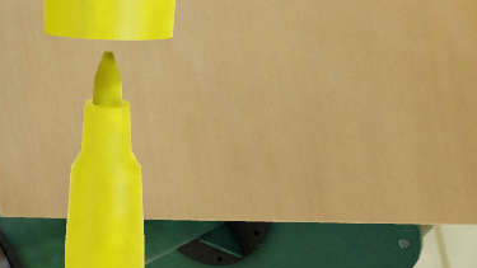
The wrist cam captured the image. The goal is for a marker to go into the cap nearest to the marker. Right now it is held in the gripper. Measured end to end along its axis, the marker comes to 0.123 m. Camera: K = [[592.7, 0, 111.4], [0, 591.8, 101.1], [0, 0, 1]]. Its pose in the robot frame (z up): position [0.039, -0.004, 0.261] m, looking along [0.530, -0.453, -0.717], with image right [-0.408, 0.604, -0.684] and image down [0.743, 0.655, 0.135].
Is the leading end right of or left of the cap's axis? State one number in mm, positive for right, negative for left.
0.0
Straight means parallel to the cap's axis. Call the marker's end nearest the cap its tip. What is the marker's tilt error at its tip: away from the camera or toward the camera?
The tip is off by 4° toward the camera.
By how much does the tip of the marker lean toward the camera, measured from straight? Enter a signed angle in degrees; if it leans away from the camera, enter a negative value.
4°
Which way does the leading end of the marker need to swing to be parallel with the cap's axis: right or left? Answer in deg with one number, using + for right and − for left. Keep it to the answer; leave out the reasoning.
1
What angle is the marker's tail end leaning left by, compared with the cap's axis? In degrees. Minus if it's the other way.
-1
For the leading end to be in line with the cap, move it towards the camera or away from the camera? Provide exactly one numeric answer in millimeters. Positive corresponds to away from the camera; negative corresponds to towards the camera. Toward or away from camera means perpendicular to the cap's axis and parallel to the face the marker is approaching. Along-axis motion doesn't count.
-6.1
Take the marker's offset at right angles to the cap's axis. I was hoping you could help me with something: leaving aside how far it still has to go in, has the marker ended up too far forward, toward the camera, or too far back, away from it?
back
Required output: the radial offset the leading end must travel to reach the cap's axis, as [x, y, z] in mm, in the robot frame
[-2.3, 3.5, 4.5]
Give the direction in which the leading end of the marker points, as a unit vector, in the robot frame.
[-0.86, -0.51, 0.04]
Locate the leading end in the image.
(108, 51)
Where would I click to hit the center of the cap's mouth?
(108, 33)
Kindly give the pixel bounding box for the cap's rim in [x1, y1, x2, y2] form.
[51, 29, 164, 39]
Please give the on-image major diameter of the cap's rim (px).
113 px
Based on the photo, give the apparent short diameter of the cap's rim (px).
9 px
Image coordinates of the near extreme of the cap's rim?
(108, 38)
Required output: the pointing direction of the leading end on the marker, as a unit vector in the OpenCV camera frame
[0.02, -0.97, -0.26]
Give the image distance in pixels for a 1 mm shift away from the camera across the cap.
0.8
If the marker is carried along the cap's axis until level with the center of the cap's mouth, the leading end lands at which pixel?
(108, 29)
